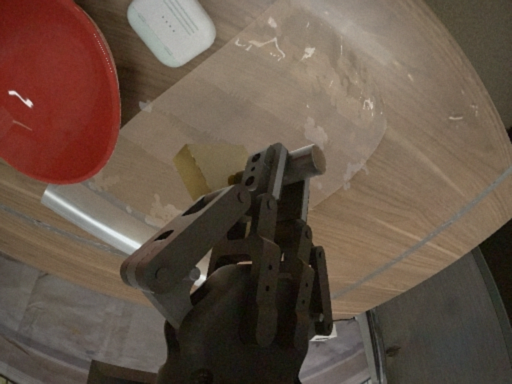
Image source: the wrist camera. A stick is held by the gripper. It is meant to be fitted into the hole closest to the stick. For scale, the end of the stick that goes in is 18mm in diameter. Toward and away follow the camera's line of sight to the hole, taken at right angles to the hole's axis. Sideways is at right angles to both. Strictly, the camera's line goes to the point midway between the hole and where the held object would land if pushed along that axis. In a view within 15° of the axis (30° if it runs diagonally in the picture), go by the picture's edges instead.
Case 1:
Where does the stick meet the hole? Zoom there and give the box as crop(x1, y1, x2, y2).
crop(200, 100, 340, 240)
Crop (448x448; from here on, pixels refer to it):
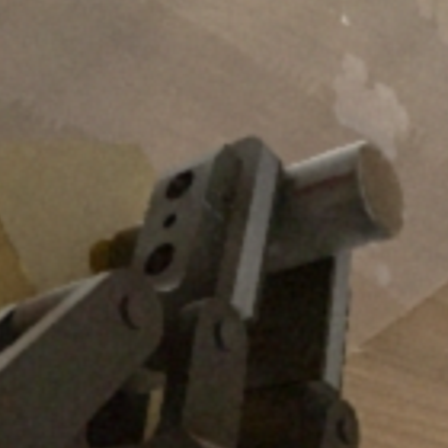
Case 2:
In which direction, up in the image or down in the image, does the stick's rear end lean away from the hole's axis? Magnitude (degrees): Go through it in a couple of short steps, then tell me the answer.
Leading end at (134, 268)
50 mm back along its center line: (328, 205)
If it were straight, that would be at (308, 131)
The difference has a component of 68.9 px down in the image
At about 5.31 px/mm, that's 68.9 / 5.31 = 13.0 mm
Its rear end leans asin(13.0 / 50) = 15° that way, so its leading end points up in the image
Answer: down, 15°
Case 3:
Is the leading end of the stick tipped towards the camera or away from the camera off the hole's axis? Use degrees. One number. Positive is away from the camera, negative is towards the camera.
12
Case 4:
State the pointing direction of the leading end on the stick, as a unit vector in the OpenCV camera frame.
[-0.74, 0.21, 0.63]
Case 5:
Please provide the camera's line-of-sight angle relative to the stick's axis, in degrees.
48°
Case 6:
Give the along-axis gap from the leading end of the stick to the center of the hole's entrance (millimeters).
4.0 mm
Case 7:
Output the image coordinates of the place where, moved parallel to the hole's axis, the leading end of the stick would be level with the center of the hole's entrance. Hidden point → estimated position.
(122, 277)
